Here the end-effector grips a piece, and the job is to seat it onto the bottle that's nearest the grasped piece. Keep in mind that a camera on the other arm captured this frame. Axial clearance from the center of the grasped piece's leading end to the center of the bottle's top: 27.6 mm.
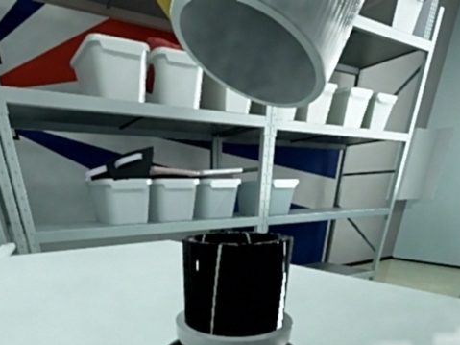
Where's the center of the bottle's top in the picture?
(236, 237)
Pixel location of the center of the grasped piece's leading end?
(247, 59)
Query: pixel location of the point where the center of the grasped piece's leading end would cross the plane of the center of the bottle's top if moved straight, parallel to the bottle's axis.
(239, 238)
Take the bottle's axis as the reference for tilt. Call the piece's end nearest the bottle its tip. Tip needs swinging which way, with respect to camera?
Away from the camera.
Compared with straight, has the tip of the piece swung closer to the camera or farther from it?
closer
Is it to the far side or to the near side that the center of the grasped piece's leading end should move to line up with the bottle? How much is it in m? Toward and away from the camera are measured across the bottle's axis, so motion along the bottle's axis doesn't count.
0.0015 m to the far side
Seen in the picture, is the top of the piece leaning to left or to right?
right
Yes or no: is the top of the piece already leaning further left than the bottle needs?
no
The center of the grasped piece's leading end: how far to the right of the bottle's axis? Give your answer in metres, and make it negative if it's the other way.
+0.0005
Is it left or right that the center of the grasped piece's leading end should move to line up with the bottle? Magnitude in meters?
0.0005 m left
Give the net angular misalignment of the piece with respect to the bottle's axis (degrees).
24
